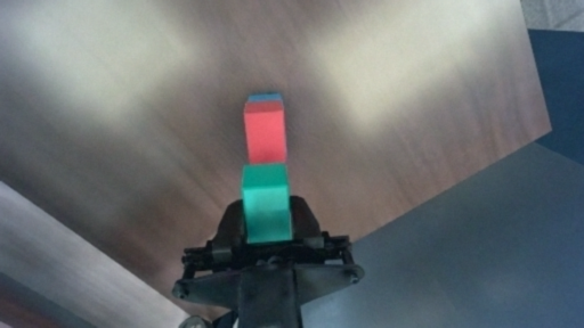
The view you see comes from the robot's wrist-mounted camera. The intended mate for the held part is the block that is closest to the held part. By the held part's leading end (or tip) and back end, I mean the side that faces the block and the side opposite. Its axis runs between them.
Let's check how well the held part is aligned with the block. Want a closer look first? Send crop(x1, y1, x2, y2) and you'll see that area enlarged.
crop(140, 50, 390, 300)
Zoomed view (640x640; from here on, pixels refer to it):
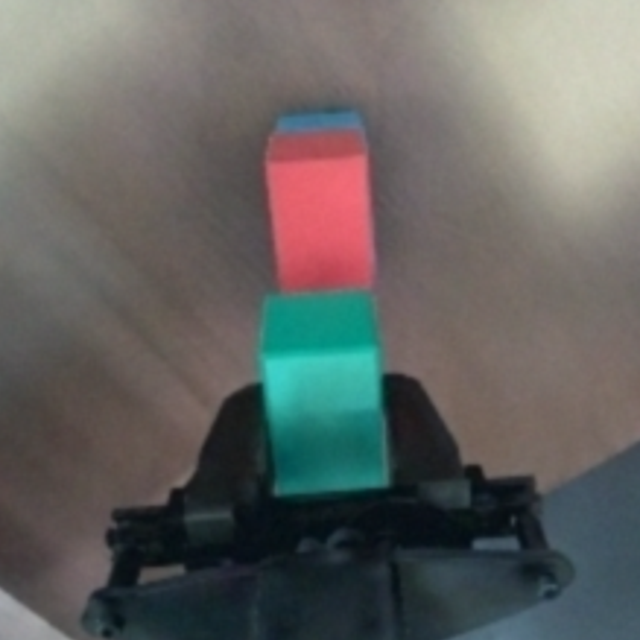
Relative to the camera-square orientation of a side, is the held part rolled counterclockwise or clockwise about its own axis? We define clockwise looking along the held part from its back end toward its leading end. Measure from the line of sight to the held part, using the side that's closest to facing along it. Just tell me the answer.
counterclockwise
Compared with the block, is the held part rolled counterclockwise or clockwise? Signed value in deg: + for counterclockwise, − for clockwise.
0
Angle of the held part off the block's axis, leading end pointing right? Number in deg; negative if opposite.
0
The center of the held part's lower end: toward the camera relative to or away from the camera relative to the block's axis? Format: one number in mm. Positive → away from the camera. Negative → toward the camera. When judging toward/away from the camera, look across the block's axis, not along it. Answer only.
31
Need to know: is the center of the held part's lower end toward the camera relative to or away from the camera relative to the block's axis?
away
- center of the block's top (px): (324, 255)
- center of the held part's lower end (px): (325, 375)
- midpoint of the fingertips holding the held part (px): (326, 408)
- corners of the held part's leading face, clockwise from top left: (264, 293), (372, 286), (378, 446), (285, 453)
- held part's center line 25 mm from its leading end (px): (327, 434)
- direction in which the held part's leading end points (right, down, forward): [-0.09, -0.53, 0.84]
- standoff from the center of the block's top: 18 mm
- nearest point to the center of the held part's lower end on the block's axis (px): (325, 282)
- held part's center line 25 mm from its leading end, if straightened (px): (326, 428)
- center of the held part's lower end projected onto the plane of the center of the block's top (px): (324, 344)
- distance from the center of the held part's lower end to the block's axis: 31 mm
